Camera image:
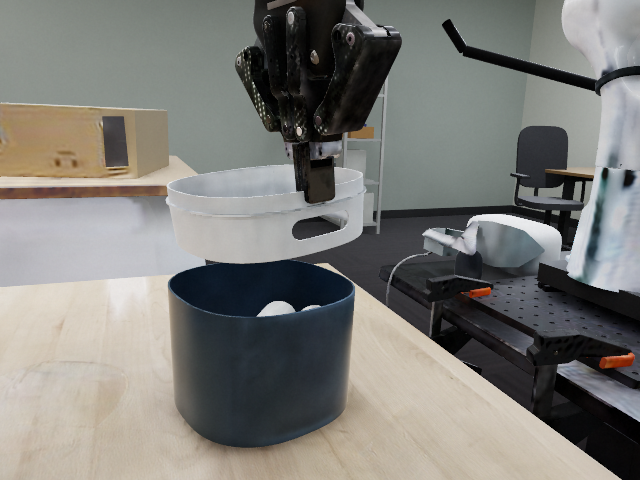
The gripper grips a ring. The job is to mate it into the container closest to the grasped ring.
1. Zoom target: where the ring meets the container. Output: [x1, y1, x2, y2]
[90, 40, 470, 420]
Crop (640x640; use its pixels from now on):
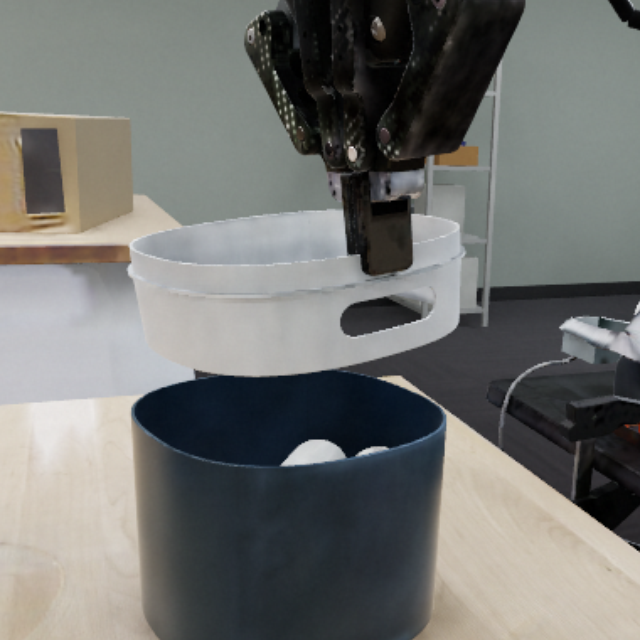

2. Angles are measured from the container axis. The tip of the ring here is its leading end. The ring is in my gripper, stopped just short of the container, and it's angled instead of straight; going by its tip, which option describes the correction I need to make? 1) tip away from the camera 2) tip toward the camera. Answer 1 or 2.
2

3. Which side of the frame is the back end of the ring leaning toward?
Left

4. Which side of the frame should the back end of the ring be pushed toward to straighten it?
Right

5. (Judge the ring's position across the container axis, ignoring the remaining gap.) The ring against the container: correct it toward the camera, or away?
away

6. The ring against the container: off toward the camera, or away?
toward the camera

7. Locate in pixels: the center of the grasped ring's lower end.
(302, 326)

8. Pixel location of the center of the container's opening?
(289, 410)

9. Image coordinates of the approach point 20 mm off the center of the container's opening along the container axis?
(289, 367)

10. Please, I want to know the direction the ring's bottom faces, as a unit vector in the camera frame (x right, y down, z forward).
[0.05, 0.96, 0.28]

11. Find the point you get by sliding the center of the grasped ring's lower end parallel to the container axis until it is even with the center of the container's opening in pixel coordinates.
(301, 415)
